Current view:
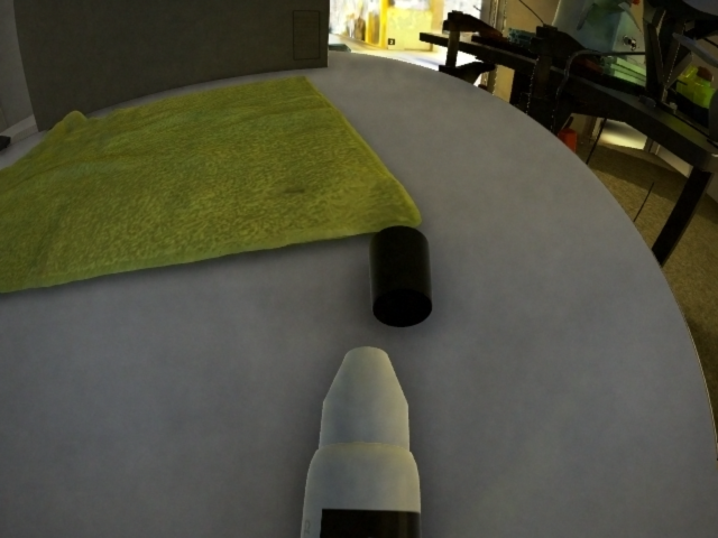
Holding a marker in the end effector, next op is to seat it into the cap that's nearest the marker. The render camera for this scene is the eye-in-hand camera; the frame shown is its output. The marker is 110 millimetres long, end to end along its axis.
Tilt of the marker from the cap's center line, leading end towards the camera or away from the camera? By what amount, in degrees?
0°

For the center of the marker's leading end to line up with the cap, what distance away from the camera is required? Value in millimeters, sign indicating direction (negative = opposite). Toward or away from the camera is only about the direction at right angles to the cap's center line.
10

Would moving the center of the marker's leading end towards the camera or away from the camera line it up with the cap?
Away

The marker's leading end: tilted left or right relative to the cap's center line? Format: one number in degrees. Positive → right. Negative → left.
-1
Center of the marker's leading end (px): (366, 358)
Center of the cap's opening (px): (402, 308)
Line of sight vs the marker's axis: 58°
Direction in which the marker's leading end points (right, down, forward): [0.04, -0.68, 0.73]
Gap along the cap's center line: 21 mm
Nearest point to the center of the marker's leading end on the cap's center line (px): (405, 382)
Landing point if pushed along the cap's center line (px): (369, 280)
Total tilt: 1°
